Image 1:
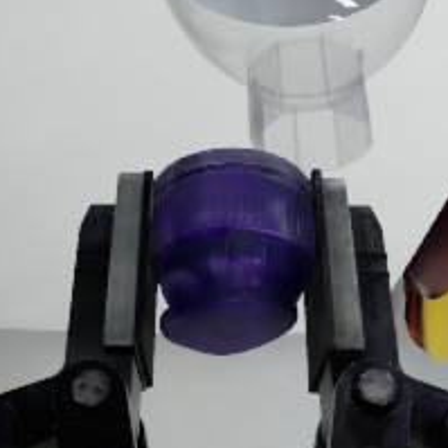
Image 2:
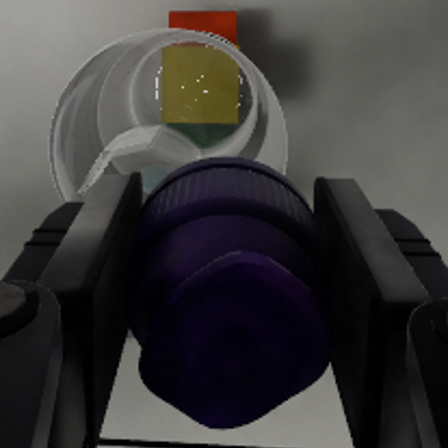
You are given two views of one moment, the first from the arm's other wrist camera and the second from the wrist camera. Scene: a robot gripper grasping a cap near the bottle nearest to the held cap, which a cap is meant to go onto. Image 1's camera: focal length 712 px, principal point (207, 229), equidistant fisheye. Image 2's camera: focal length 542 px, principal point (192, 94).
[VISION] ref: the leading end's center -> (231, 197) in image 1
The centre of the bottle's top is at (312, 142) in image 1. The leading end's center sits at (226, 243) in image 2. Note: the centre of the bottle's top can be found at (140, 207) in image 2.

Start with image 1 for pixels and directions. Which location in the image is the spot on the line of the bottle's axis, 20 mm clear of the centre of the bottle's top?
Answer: (319, 228)
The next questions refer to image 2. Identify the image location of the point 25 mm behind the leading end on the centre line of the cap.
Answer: (228, 336)
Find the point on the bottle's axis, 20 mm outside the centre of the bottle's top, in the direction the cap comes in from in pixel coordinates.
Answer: (122, 245)
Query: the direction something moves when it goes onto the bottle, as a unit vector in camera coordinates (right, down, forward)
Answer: [0.06, -0.11, 0.99]
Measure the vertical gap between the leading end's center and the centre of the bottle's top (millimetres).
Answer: 14.0 mm
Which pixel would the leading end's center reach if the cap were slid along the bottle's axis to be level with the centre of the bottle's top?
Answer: (225, 216)
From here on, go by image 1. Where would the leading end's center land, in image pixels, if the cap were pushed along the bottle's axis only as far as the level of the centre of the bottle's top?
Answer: (230, 138)
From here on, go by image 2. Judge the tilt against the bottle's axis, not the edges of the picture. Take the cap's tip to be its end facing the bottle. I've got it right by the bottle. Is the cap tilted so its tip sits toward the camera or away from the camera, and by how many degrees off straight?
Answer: Tip toward the camera, 6°
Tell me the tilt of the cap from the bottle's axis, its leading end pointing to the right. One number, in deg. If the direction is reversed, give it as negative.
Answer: -2
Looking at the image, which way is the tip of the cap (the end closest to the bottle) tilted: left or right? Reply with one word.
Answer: left
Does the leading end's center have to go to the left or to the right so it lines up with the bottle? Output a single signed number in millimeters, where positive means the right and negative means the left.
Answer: -17.1
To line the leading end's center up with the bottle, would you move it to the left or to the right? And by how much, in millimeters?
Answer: left, 17.1 mm
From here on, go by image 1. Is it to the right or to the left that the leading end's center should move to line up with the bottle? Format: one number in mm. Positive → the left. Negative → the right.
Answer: -16.9
